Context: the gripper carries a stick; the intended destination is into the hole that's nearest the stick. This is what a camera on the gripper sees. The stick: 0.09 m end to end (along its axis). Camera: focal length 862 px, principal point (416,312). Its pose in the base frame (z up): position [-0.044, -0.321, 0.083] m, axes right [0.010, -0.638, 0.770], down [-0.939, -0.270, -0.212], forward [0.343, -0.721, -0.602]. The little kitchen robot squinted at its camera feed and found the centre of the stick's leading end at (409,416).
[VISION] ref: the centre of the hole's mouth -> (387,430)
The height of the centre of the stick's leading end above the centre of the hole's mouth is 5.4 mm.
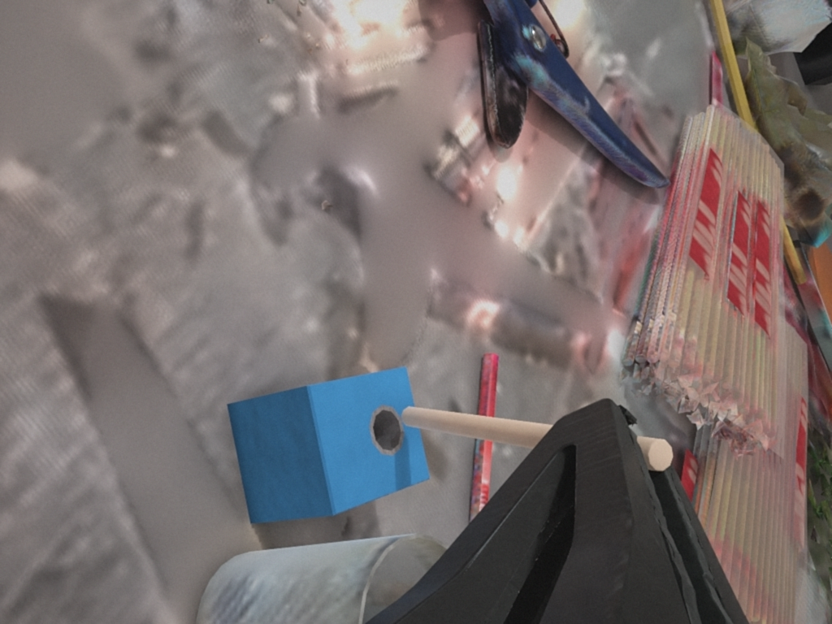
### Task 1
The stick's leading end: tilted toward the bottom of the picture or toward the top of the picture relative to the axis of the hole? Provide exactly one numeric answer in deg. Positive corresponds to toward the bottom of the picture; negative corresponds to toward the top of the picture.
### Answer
-8

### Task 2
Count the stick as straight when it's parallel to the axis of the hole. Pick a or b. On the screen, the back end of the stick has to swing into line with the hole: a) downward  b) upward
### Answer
b

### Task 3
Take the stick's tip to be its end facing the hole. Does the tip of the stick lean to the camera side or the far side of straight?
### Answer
It leans to the far side, by 28°.

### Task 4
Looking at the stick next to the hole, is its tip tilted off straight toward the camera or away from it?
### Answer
Its tip is tilted off away from the camera.

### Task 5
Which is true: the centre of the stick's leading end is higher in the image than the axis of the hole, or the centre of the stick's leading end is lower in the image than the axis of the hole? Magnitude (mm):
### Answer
2 mm higher

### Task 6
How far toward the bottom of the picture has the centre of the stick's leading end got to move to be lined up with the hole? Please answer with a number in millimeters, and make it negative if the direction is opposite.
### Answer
+2

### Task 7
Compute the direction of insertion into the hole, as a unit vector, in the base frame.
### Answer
[0.00, 0.00, -1.00]

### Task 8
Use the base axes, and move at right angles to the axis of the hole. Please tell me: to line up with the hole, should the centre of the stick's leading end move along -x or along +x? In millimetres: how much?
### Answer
3 mm -x

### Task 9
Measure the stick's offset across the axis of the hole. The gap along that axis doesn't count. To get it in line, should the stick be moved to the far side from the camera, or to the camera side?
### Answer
To the camera side, 3 mm.

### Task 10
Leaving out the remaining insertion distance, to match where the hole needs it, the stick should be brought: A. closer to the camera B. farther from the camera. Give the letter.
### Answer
A

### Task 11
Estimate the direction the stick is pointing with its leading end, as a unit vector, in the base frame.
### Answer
[0.26, -0.40, -0.88]
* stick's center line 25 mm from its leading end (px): (457,423)
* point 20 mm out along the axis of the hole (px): (452,418)
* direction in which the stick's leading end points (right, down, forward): [-0.42, 0.05, 0.91]
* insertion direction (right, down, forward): [-0.77, 0.21, 0.60]
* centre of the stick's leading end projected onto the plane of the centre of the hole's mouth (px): (392,419)
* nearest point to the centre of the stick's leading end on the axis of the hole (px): (404,427)
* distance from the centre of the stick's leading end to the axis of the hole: 4 mm
